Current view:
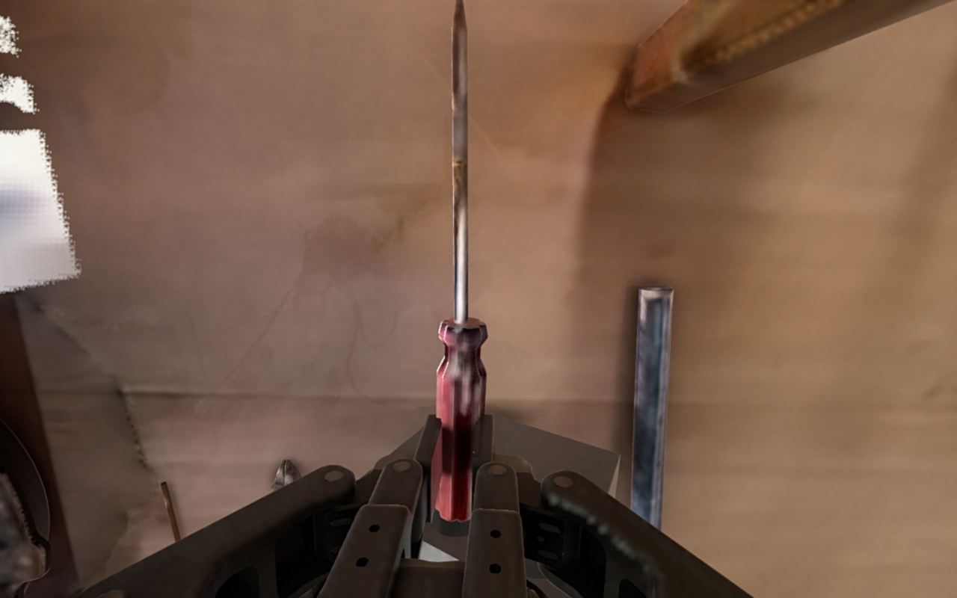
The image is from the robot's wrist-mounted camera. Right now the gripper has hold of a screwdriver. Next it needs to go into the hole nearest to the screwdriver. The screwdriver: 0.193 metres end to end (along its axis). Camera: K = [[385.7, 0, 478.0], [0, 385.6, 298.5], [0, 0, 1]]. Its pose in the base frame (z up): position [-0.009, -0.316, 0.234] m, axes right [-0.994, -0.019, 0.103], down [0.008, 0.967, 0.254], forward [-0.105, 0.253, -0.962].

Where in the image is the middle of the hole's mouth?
(456, 515)

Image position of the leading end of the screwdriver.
(457, 509)

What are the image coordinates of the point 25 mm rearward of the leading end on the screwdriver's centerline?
(458, 458)

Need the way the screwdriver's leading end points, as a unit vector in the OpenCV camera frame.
[-0.03, 0.97, 0.23]

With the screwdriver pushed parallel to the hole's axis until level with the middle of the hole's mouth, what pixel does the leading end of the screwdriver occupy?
(457, 518)

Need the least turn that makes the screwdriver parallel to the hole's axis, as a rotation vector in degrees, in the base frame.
[-1, 0, 1]

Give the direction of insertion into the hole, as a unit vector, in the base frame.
[0.00, 1.00, 0.00]

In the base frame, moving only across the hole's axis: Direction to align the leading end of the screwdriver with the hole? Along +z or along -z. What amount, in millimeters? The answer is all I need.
2 mm -z

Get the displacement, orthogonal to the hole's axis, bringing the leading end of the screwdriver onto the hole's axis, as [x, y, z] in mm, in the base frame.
[0.3, 0.0, -1.9]

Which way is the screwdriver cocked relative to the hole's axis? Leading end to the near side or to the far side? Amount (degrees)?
1° to the near side

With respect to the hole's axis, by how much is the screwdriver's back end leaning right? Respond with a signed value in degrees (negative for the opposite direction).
1

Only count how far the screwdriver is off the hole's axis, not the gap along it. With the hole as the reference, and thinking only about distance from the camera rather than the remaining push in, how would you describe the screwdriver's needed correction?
Further from the camera

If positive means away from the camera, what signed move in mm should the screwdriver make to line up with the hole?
+2 mm
